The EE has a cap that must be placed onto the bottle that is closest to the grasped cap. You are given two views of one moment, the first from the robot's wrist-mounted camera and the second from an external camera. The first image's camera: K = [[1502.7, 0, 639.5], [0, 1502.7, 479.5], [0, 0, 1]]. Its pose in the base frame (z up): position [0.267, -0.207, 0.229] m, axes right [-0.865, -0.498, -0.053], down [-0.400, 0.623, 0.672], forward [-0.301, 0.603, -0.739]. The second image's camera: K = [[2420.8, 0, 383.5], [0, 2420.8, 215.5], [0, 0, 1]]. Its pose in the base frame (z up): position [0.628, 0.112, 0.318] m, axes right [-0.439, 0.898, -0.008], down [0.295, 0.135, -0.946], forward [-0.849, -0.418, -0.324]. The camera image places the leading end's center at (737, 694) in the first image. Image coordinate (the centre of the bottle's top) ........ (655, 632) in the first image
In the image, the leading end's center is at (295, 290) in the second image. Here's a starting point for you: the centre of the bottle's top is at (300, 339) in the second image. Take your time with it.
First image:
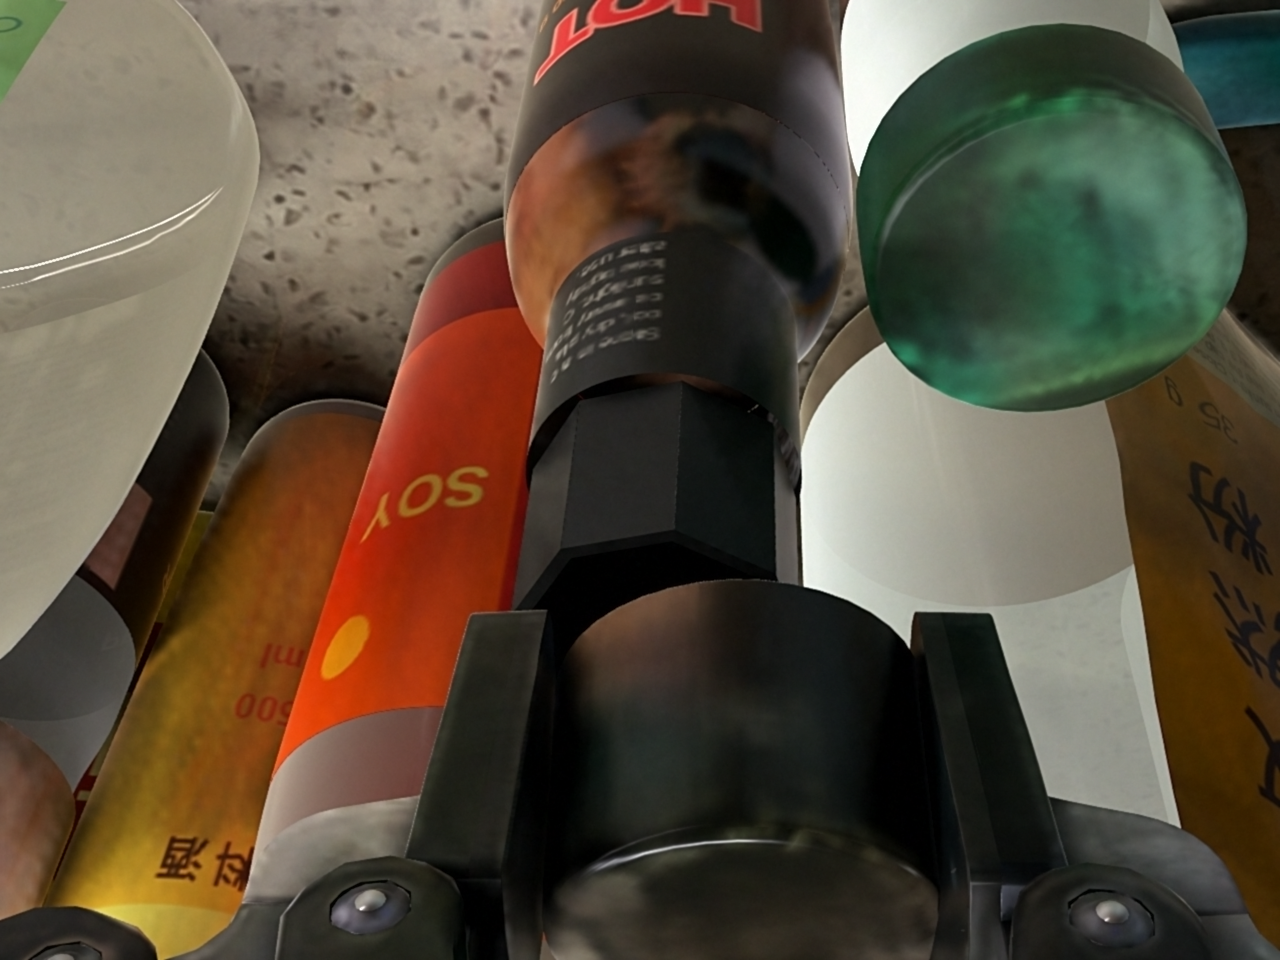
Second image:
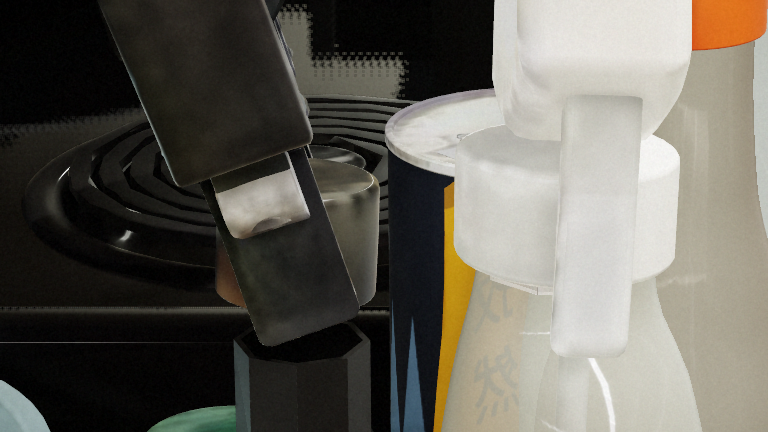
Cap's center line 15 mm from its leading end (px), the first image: (740, 837)

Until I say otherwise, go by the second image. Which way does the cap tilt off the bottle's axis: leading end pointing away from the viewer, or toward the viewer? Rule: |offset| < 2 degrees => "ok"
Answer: ok
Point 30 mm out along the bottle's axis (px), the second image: (298, 203)
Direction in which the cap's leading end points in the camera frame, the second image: [-0.06, 0.95, 0.30]
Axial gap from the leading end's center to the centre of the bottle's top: 7.9 mm

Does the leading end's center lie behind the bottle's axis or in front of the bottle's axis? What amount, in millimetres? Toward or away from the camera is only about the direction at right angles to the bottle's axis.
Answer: 8.0 mm behind

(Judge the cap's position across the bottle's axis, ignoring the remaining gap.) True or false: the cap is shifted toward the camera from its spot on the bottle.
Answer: False
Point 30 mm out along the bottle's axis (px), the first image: (638, 904)

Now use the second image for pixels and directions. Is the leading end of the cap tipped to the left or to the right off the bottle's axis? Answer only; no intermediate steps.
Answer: Left

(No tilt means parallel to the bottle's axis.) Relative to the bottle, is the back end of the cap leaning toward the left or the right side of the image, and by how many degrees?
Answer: Toward the right side, 4 degrees
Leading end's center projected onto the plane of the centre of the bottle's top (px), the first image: (738, 630)
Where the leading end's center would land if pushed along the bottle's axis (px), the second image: (295, 325)

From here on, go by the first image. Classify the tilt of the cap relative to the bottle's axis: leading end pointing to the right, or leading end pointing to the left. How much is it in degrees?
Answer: 1 degree left
